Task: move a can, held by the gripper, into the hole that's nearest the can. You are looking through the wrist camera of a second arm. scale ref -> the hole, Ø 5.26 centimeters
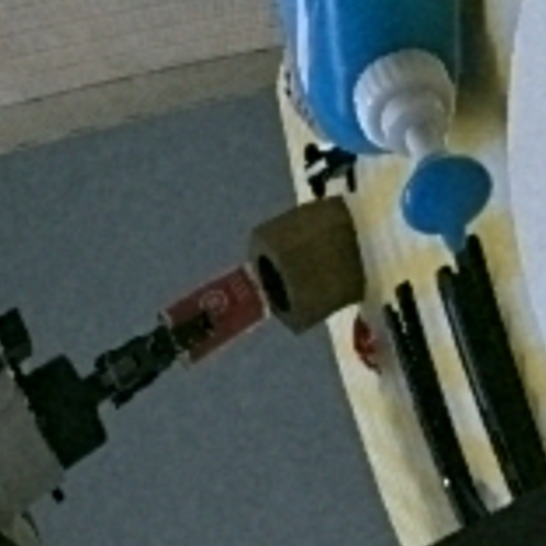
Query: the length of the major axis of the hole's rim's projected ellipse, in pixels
65 px
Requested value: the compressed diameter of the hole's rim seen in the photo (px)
19 px
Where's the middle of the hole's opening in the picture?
[273, 283]
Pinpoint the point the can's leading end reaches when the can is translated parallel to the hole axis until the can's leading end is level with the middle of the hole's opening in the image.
[267, 283]
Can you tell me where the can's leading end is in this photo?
[253, 291]
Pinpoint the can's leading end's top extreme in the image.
[240, 263]
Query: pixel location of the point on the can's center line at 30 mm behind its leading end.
[225, 308]
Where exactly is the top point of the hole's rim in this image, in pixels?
[259, 254]
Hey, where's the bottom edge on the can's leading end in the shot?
[267, 318]
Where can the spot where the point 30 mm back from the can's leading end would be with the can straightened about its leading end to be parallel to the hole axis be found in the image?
[225, 307]
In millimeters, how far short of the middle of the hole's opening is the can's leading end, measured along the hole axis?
Hard to tell from this far: probably 0 to 46 mm. A closer look would settle it.
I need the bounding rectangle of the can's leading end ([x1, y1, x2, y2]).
[239, 263, 269, 318]
